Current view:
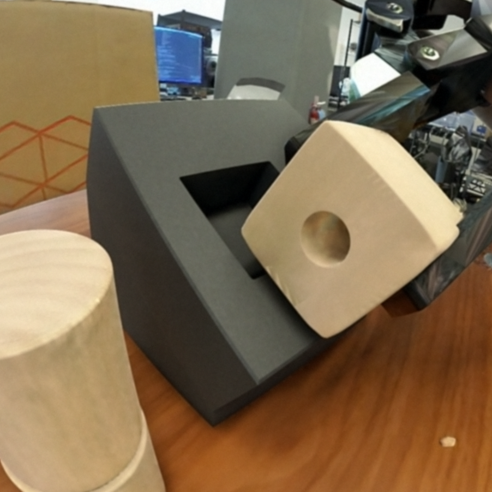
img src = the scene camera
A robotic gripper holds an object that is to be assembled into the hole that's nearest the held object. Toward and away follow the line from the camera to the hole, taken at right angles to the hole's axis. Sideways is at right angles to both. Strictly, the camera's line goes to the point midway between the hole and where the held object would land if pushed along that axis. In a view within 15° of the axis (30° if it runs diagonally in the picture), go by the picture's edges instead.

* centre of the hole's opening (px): (261, 210)
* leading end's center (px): (315, 268)
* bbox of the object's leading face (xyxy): [235, 212, 378, 346]
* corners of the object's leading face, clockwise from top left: (235, 231), (311, 212), (378, 297), (319, 346)
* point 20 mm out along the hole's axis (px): (299, 150)
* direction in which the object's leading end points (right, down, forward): [-0.52, 0.61, 0.60]
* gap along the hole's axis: 2.7 mm
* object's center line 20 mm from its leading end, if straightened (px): (368, 213)
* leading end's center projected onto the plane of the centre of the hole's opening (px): (309, 274)

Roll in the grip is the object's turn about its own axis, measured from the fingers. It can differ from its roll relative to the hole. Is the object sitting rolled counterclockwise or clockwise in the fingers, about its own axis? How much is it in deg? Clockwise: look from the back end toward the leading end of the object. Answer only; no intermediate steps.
1 deg clockwise

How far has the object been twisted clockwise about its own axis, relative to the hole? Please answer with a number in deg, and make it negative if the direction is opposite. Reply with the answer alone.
0

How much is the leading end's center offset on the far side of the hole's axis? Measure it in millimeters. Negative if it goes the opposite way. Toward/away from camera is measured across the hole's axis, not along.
-7.5

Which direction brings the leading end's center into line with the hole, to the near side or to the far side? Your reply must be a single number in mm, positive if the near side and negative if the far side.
-7.5

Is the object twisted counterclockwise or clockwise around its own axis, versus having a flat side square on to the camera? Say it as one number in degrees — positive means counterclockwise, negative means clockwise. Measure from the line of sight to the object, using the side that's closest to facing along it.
-10

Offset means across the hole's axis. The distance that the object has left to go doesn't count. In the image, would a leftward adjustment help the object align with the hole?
Yes

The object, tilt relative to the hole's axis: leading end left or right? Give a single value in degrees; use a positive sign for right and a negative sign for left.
-3

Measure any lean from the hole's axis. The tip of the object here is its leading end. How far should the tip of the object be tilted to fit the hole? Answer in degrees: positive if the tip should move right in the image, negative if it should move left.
+3°

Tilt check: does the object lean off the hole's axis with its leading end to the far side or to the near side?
near side

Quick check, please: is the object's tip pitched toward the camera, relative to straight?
Yes
